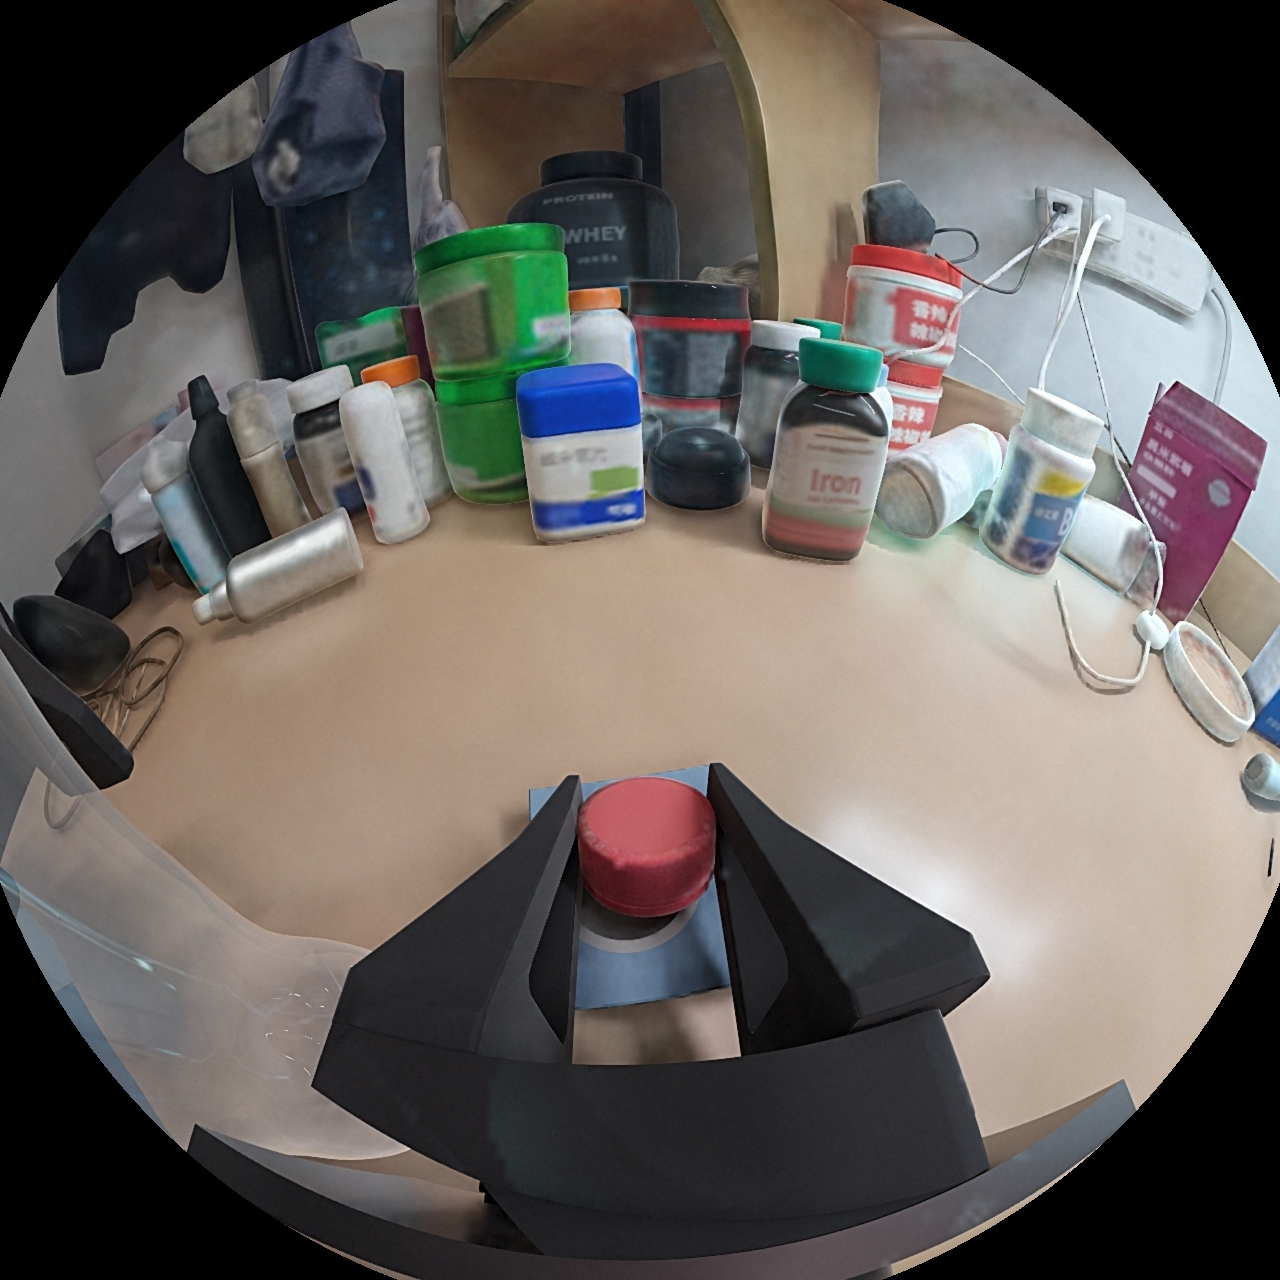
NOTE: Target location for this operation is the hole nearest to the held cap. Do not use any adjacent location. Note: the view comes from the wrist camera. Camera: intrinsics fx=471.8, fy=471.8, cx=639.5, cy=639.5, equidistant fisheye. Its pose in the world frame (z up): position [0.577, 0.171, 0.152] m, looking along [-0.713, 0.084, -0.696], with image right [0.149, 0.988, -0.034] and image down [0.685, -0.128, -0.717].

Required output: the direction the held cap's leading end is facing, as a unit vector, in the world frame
[0.43, -0.07, -0.90]
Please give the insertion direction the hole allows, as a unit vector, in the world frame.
[0.00, 0.00, -1.00]
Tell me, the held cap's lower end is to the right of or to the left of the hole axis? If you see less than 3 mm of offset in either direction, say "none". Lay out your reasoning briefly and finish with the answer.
Leading end at (647, 867), hole at (624, 880)
Gap along the axis ≈ 12.1 mm
Pushed straight in, it lands at (648, 881)
Its miss has a component of 23.2 px right
Scale that way ≈ 3.76 px/mm
Offset = 23.2 / 3.76 = 6.2 mm
Answer: Right
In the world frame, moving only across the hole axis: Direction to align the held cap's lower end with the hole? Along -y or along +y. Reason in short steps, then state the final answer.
Move right ≈ -6.2 mm, along [0.01, 1.00, 0.00]
Move to the far side ≈ 1.2 mm, along [-1.00, 0.01, 0.00]
y: -6.2 × 1.0 + 1.2 × 0.01 = -6.2 mm
Answer: -y
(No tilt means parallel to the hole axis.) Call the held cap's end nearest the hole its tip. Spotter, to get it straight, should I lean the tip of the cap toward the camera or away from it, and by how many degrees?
Away from the camera, 26°
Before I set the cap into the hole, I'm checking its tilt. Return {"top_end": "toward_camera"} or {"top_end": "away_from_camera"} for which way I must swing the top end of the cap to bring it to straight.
{"top_end": "toward_camera"}
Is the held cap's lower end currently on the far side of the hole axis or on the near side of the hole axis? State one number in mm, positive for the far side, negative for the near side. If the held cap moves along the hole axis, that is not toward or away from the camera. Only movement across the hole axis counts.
-1.2
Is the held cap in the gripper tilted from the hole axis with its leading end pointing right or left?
Left
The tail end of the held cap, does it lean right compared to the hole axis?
Yes
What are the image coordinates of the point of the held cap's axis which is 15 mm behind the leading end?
(646, 822)
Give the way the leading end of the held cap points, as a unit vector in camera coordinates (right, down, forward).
[0.03, 0.95, 0.32]
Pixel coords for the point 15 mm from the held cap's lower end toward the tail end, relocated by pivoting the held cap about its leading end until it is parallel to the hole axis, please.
(646, 846)
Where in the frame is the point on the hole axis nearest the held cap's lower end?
(621, 866)
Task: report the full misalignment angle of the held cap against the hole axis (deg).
26°
